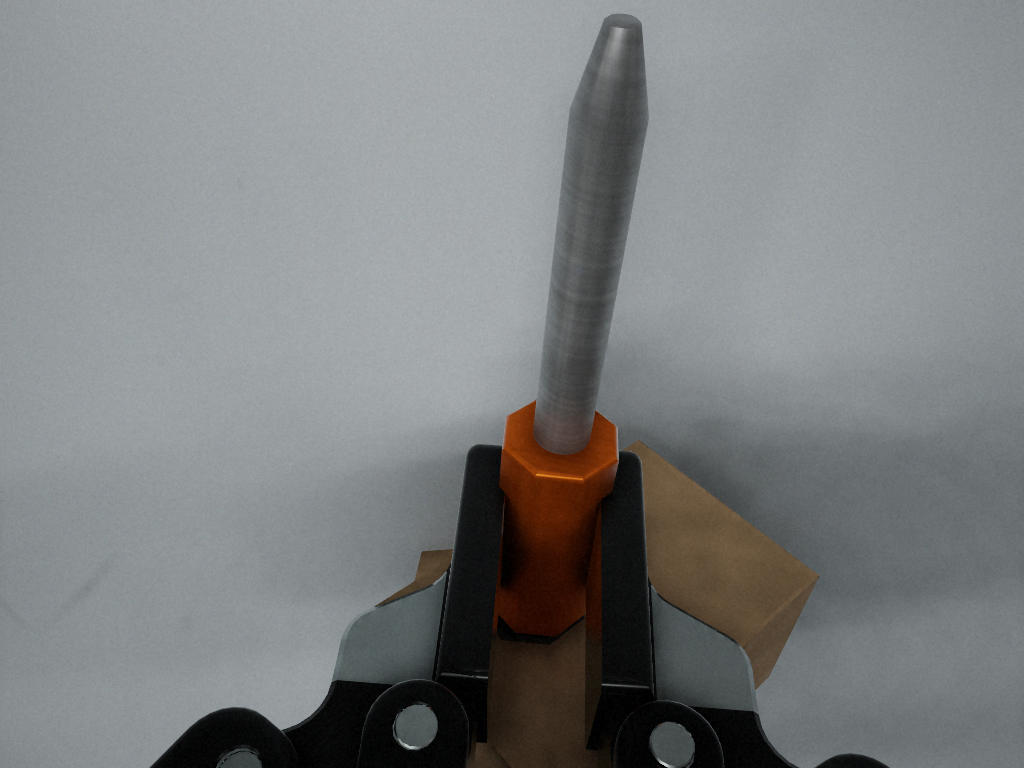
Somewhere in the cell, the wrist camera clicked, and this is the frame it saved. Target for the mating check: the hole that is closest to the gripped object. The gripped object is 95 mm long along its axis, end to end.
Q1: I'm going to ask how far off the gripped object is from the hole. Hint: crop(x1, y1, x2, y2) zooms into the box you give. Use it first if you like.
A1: crop(330, 278, 820, 768)
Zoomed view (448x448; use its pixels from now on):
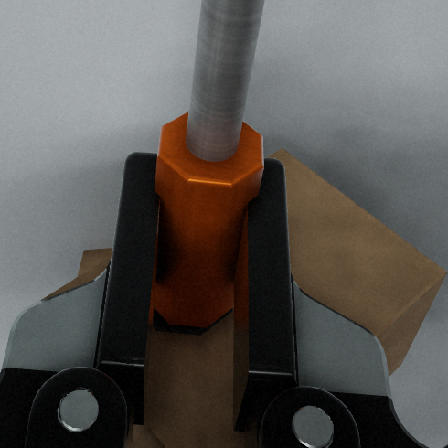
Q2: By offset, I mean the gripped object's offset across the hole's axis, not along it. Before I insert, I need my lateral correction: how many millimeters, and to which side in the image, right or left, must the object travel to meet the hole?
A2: 2 mm, left
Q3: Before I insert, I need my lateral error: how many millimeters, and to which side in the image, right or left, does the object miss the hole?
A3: 2 mm, right
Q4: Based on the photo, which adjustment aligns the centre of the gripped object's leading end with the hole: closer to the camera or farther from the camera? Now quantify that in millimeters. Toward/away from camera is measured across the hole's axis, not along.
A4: 2 mm farther
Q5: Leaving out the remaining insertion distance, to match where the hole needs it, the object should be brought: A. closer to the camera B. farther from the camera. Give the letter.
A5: B
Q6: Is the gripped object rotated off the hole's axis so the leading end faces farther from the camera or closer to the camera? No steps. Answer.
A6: farther
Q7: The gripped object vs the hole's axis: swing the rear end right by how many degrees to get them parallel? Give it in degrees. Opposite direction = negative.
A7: -1
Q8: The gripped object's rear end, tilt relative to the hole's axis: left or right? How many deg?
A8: 1° right
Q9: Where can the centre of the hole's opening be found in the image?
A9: [181, 288]
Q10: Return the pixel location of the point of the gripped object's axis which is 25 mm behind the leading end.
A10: [202, 205]
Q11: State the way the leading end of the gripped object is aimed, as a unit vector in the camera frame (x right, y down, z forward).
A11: [-0.06, 0.74, 0.67]
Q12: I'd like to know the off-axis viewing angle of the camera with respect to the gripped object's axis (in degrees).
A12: 33
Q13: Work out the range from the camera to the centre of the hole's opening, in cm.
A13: 14.6 cm
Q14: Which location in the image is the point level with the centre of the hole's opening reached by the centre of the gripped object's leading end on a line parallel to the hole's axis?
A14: [188, 297]
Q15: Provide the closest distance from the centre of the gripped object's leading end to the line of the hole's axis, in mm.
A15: 2
